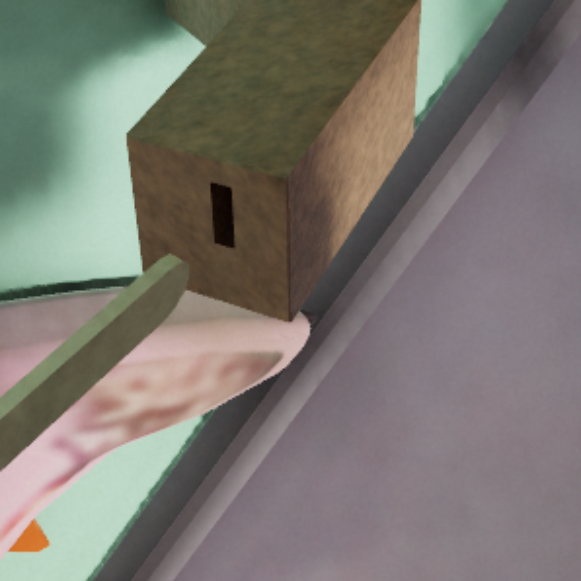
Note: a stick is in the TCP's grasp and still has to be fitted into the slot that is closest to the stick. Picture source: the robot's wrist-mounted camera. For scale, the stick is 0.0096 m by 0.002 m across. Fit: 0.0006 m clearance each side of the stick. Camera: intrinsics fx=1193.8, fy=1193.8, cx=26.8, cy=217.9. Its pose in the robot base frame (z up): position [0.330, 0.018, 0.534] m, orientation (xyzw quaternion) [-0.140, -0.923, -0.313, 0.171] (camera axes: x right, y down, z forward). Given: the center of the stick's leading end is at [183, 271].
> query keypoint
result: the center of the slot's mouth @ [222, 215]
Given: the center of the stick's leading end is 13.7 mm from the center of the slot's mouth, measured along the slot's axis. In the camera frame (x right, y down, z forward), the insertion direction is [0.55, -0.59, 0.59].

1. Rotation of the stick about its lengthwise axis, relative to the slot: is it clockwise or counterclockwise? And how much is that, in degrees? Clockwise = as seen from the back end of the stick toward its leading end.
10° clockwise
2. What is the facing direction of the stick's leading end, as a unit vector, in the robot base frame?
[-0.90, 0.09, -0.43]
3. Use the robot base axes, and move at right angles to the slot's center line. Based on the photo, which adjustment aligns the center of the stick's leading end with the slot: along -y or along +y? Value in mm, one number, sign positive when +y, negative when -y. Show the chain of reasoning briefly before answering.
Move right ≈ -0.3 mm, along [-0.46, 0.50, 0.73]
Move farther from the camera ≈ 2.4 mm, along [0.26, 0.87, -0.42]
y: -0.3 × 0.5 + 2.4 × 0.87 = 1.9 mm
Answer: 1.9
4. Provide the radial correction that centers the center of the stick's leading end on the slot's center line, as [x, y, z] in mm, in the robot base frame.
[0.8, 1.9, -1.3]
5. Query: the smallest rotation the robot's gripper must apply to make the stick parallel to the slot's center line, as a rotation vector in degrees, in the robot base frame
[-3, -7, 4]
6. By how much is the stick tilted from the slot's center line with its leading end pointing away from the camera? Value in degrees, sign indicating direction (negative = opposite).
1
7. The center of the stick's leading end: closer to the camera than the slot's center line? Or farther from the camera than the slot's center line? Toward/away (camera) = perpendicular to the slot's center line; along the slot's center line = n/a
closer
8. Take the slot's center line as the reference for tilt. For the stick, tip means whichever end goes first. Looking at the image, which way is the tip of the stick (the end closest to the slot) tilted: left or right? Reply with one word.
right
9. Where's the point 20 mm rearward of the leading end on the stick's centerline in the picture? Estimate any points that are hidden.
[84, 360]
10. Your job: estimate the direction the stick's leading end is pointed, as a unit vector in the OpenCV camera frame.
[0.65, -0.49, 0.58]
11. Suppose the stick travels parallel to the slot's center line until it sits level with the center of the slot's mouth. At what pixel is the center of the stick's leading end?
[232, 207]
